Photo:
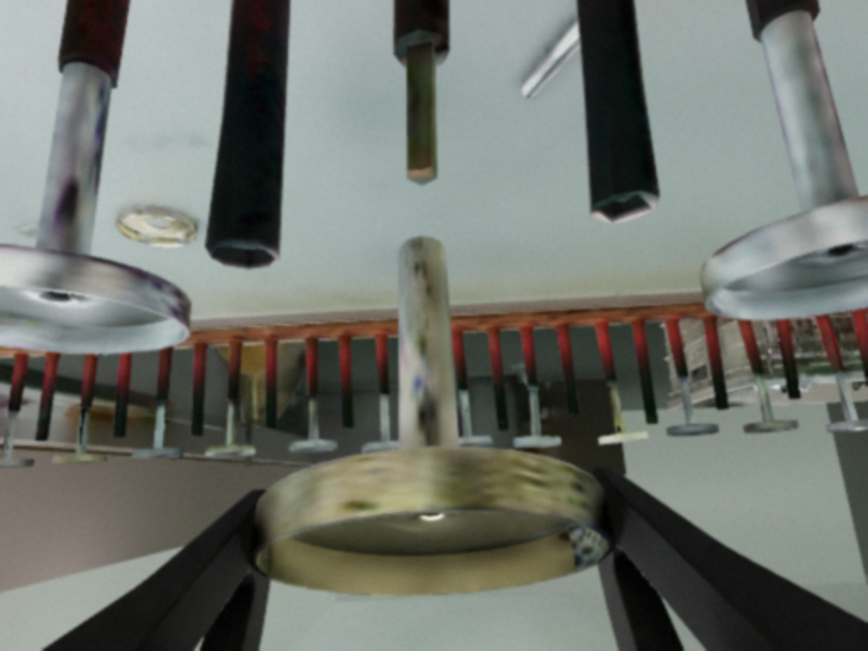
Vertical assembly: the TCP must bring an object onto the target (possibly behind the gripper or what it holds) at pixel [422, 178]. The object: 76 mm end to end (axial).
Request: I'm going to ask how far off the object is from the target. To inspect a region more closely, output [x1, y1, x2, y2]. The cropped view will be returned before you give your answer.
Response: [270, 140, 530, 400]
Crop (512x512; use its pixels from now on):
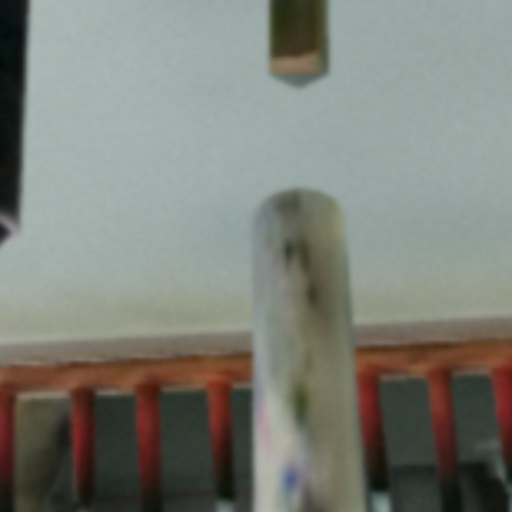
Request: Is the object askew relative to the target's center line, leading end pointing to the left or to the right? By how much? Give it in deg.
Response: 0°
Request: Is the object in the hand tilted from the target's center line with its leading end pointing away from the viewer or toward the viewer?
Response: away
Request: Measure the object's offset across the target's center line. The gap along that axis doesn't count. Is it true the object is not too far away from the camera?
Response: No
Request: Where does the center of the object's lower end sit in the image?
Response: (298, 221)
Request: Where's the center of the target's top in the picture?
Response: (299, 73)
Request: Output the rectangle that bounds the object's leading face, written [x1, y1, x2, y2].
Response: [252, 188, 345, 252]
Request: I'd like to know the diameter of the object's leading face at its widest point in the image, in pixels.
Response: 93
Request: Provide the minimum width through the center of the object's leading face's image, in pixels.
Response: 64
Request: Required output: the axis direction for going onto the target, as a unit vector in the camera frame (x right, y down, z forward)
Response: [-0.04, -0.96, 0.26]
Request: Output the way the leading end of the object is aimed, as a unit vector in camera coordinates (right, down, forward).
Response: [-0.04, -0.82, 0.57]
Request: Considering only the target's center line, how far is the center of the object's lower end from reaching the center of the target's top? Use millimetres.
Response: 20 mm
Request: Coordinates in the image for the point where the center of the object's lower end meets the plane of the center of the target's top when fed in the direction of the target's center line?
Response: (293, 85)
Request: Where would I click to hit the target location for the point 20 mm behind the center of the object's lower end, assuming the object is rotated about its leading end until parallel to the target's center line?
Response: (304, 367)
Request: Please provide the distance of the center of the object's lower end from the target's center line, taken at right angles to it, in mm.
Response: 3
